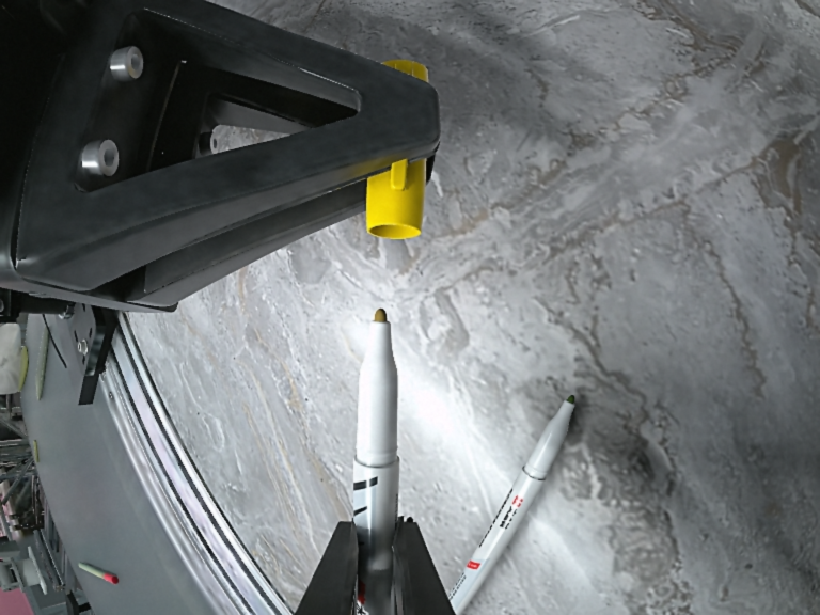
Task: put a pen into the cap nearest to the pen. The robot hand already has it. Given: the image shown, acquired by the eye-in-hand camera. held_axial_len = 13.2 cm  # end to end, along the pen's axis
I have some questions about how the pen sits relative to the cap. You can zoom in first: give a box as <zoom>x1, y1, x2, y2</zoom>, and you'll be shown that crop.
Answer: <zoom>190, 160, 520, 490</zoom>
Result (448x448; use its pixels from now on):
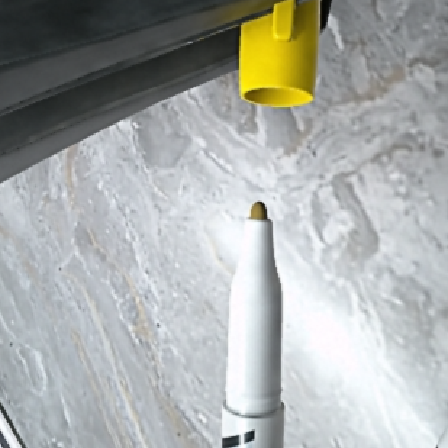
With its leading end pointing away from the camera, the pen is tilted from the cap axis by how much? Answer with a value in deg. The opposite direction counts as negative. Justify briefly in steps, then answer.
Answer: If it were straight, the pen would be seen about 84° from end-on
It's seen about 94° from end-on
Its back end leans 94 - 84 = 10° away from the camera, so its leading end points towards the camera
=> -10
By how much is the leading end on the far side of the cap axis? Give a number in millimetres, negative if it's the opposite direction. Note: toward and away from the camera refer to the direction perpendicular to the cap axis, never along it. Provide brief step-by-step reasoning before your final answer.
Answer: Leading end at [259, 200], cap at [277, 97]
Gap along the axis ≈ 15.0 mm
Pushed straight in, it lands at [263, 102]
Its miss has a component of 5.8 px away from the camera
Scale that way ≈ 1.79 px/mm
Offset = 5.8 / 1.79 = 3.2 mm
=> 3.2
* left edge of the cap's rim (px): [244, 96]
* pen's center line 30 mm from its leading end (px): [253, 391]
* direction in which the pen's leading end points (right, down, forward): [0.04, -1.00, -0.06]
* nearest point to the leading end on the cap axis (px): [272, 199]
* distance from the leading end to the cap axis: 3.8 mm
